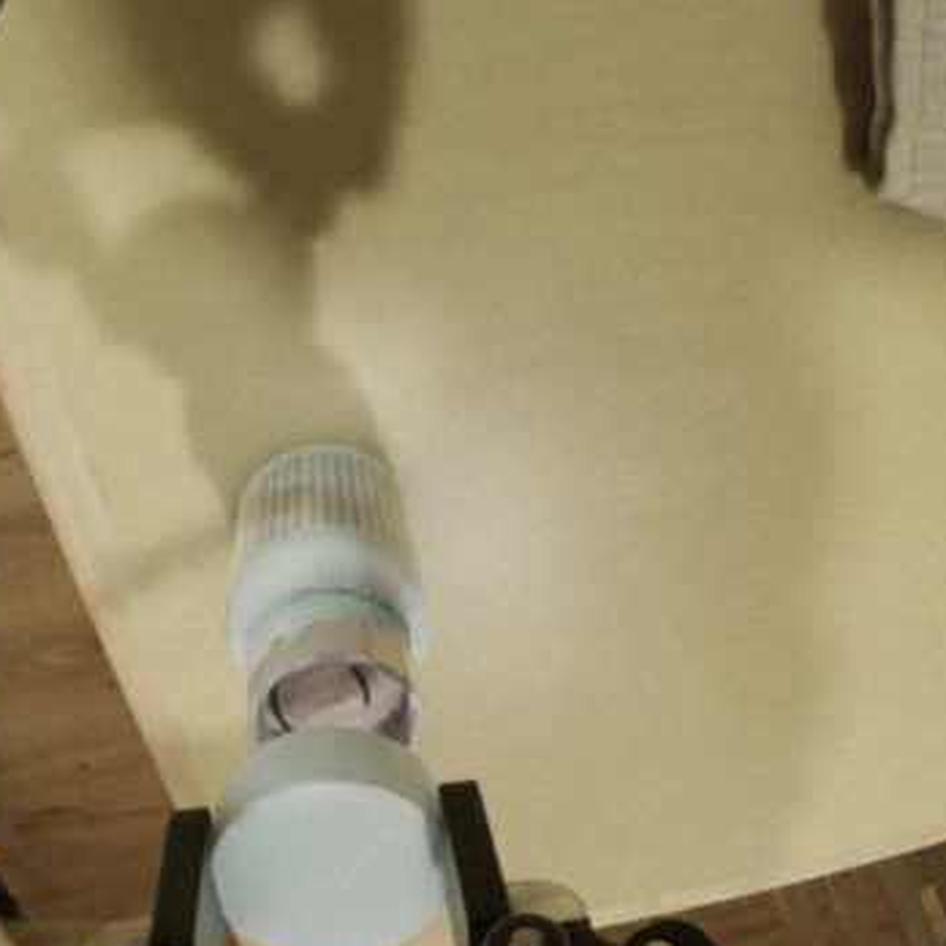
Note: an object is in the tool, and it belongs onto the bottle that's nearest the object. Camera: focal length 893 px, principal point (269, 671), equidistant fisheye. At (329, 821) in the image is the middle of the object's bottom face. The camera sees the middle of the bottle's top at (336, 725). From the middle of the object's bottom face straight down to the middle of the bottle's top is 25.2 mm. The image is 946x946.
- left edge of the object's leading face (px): (215, 825)
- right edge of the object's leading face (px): (444, 816)
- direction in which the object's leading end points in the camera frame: [0.03, -0.48, 0.88]
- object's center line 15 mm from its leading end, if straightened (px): (331, 881)
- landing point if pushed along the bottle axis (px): (327, 736)
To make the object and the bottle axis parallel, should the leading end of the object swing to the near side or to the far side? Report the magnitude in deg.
near side, 8 degrees
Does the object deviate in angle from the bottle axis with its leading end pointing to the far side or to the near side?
far side
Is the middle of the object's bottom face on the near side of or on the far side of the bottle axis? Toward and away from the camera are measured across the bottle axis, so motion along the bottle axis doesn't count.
far side
